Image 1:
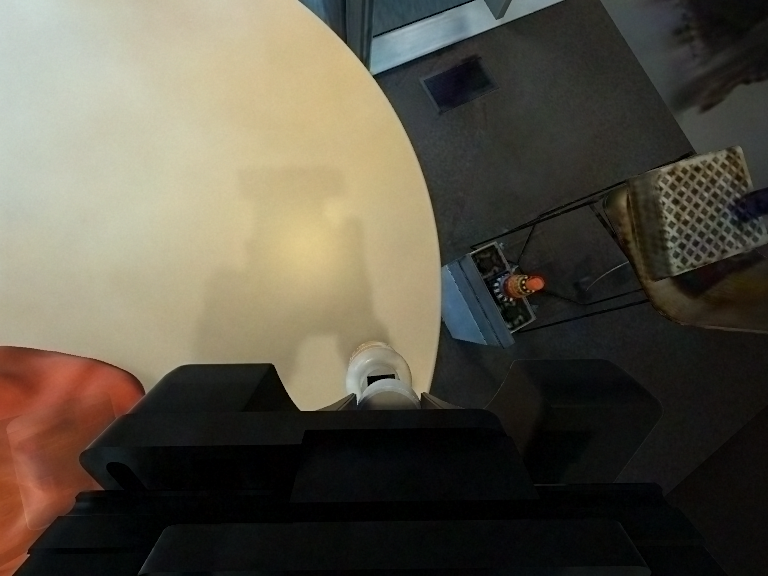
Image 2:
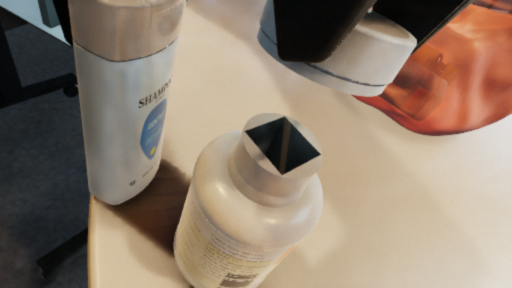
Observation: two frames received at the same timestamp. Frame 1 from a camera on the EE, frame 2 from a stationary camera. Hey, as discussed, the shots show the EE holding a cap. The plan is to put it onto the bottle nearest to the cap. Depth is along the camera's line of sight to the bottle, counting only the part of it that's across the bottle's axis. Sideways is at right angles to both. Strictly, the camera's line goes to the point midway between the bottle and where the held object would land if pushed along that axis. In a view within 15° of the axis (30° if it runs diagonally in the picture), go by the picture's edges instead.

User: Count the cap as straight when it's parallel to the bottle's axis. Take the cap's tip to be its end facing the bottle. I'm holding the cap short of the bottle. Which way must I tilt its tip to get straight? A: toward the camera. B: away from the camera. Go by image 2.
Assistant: B
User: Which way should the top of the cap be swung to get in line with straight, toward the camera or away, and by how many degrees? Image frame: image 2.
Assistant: Toward the camera, 10°
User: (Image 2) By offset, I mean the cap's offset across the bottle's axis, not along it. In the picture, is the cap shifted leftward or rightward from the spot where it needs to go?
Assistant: It's shifted leftward.
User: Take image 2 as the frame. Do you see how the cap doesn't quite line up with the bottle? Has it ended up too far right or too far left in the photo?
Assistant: It's ended up too far left.
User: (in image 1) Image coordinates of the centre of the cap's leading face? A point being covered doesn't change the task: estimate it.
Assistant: (389, 409)
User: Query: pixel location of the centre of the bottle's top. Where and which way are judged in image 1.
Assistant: (381, 389)
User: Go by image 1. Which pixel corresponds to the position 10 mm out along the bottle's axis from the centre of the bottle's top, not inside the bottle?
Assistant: (383, 393)
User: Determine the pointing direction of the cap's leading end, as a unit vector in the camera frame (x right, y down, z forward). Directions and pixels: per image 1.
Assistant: [0.02, -0.02, 1.00]
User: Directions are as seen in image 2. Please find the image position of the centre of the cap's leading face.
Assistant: (320, 58)
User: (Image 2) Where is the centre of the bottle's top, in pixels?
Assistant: (283, 143)
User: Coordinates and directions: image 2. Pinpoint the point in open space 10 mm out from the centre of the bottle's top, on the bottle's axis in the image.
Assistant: (294, 124)
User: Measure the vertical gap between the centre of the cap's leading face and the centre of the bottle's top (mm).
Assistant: 34.8
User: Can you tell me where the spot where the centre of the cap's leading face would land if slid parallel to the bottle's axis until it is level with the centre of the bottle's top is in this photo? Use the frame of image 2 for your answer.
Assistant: (276, 139)
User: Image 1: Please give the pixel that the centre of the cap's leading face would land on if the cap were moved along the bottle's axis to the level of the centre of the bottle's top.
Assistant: (383, 392)
